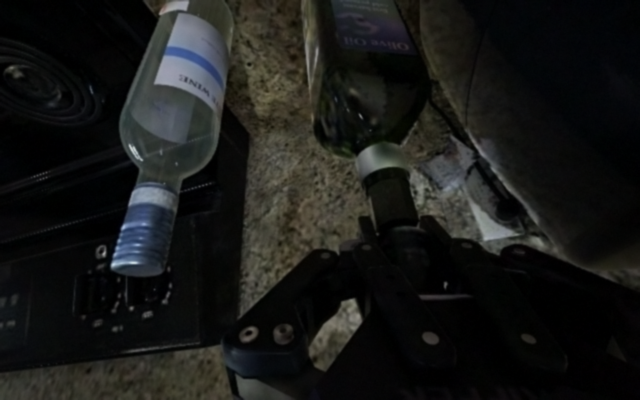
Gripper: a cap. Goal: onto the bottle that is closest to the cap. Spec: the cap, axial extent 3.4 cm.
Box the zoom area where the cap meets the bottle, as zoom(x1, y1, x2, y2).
zoom(360, 190, 490, 320)
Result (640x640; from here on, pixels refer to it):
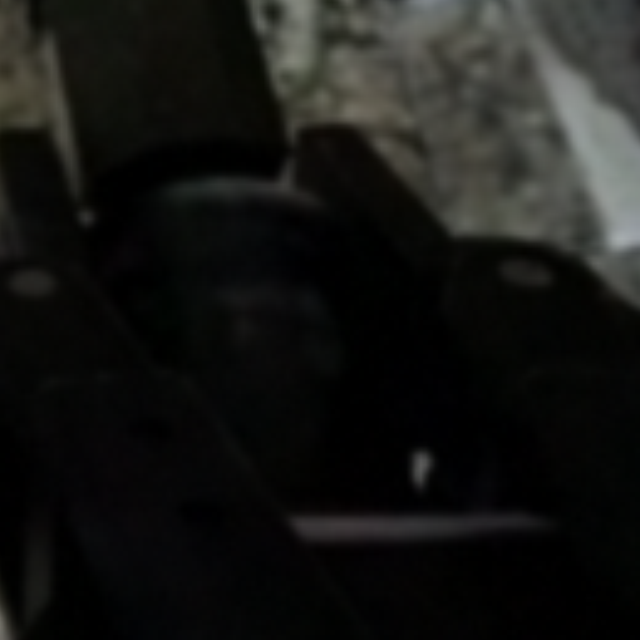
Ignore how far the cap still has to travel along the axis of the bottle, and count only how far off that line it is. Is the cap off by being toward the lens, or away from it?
Toward the lens, 2.6 mm.
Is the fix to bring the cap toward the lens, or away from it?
Away from the lens, 2.6 mm.
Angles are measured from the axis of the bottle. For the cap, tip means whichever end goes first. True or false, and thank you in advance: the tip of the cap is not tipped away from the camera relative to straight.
False
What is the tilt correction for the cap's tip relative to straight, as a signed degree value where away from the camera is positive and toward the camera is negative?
-12.7°
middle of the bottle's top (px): [181, 182]
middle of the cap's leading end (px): [200, 262]
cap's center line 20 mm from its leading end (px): [237, 429]
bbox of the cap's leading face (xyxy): [60, 178, 346, 335]
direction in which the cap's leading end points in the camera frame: [0.01, -0.74, 0.68]
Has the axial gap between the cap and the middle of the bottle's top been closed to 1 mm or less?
no
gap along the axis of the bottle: 11.0 mm
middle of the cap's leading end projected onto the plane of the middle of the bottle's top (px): [179, 173]
